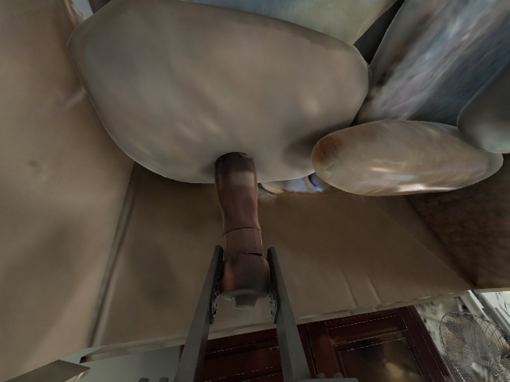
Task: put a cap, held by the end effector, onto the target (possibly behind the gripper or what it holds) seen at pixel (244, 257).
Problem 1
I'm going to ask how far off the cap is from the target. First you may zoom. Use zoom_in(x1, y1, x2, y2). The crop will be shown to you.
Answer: zoom_in(210, 220, 310, 320)
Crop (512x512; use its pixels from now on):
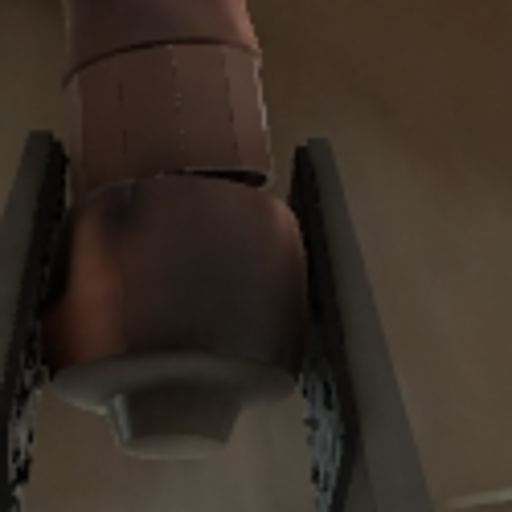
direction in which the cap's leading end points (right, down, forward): [-0.01, -0.70, 0.71]
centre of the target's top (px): (177, 194)
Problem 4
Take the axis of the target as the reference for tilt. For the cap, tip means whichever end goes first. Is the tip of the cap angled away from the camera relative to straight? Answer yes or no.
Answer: yes
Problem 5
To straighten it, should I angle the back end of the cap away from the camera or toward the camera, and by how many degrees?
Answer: Away from the camera, 13 degrees
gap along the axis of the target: 6 mm
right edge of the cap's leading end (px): (298, 227)
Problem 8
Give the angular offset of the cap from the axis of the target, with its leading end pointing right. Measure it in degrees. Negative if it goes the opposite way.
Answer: 8
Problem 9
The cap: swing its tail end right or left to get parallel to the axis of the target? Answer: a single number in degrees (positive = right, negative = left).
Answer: 8
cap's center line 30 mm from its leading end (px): (172, 443)
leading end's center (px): (179, 228)
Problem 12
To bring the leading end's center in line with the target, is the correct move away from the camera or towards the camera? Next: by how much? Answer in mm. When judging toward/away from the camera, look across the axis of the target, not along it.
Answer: Can't tell exactly from this view: probably between 4 mm towards and 11 mm away. A closer look or another angle would help.
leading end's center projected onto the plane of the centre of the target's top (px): (175, 191)
